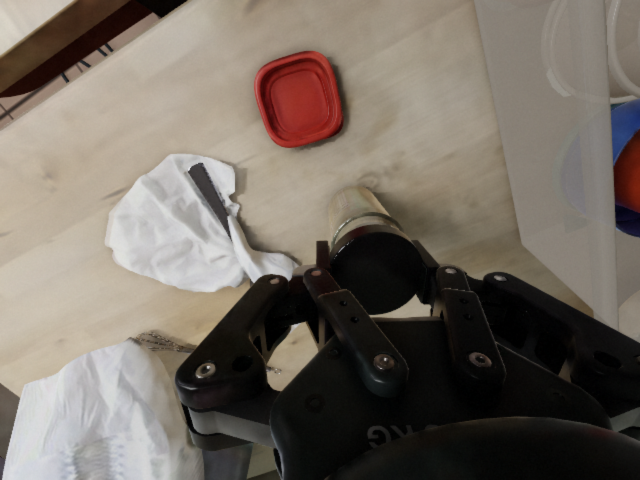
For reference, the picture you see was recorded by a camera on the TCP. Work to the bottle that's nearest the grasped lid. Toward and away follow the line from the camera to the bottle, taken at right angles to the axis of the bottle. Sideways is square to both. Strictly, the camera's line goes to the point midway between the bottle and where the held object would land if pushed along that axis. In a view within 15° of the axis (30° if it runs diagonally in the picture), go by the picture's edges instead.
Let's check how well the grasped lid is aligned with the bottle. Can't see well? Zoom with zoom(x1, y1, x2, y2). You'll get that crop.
zoom(300, 160, 470, 330)
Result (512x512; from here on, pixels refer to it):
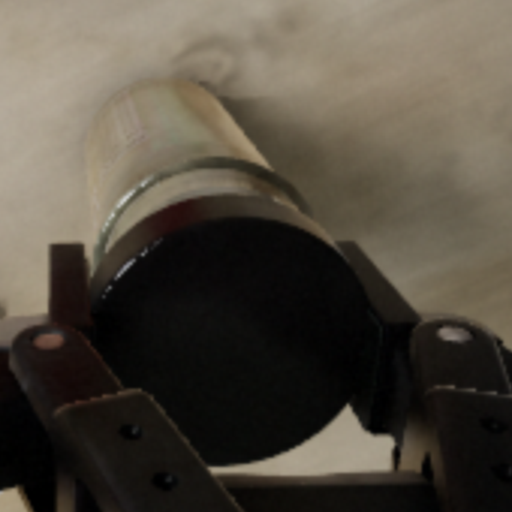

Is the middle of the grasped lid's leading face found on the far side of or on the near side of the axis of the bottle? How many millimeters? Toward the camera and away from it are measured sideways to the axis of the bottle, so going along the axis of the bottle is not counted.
5 mm to the near side

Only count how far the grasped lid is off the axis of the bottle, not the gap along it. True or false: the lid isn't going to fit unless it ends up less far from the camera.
False

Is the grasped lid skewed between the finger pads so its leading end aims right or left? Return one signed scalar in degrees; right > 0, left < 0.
0
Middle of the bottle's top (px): (215, 287)
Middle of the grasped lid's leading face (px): (217, 320)
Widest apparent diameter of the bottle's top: 219 px
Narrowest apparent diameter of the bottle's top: 190 px
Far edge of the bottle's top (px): (248, 373)
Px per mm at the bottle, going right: 4.9
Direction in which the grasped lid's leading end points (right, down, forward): [-0.01, -0.40, 0.92]
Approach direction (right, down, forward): [-0.01, -0.39, 0.92]
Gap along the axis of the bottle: 20 mm
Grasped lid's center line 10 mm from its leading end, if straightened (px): (227, 347)
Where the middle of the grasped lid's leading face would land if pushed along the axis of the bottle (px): (199, 272)
